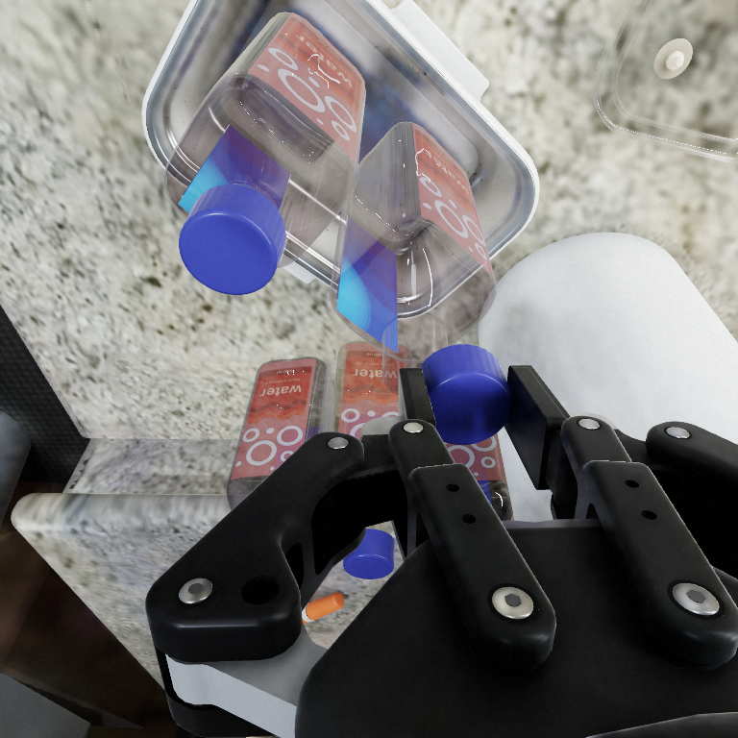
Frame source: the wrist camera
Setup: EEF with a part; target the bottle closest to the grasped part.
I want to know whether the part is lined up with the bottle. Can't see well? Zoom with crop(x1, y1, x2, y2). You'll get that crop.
crop(300, 230, 590, 520)
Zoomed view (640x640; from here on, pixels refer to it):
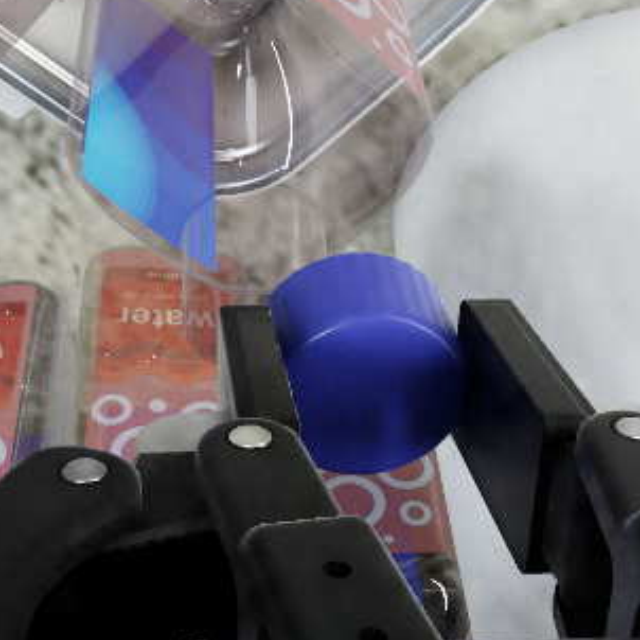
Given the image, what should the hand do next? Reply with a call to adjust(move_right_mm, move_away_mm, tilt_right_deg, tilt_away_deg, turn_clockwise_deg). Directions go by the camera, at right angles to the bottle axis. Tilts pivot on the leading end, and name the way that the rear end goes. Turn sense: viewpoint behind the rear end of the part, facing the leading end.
adjust(-14.7, 4.2, -4, 10, 0)
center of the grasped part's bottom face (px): (350, 337)
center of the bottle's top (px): (257, 320)
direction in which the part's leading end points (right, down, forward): [-0.01, -0.54, 0.84]
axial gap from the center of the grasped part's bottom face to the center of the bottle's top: 10.3 mm
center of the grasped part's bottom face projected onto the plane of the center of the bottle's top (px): (344, 293)
